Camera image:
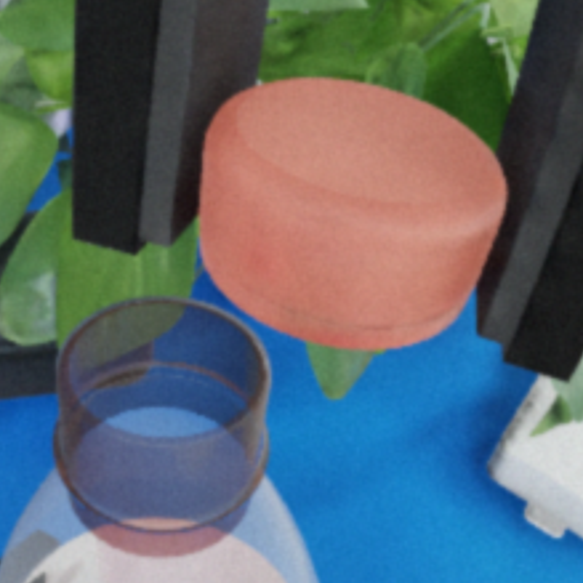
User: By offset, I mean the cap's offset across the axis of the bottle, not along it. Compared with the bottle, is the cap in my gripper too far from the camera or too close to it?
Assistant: It's too far from the camera.
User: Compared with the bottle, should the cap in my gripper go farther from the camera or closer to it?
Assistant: It should go closer to the camera.
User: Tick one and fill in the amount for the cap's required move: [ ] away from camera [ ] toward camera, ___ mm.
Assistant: Toward camera, 5 mm
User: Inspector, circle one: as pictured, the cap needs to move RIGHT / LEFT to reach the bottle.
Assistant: Left
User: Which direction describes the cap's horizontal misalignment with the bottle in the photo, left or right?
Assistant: Right
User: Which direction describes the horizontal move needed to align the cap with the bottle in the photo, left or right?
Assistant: Left
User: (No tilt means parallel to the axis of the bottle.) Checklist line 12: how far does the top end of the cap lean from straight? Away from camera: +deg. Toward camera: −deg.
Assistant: -2°
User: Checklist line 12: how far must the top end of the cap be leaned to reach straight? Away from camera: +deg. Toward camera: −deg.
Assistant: 2°
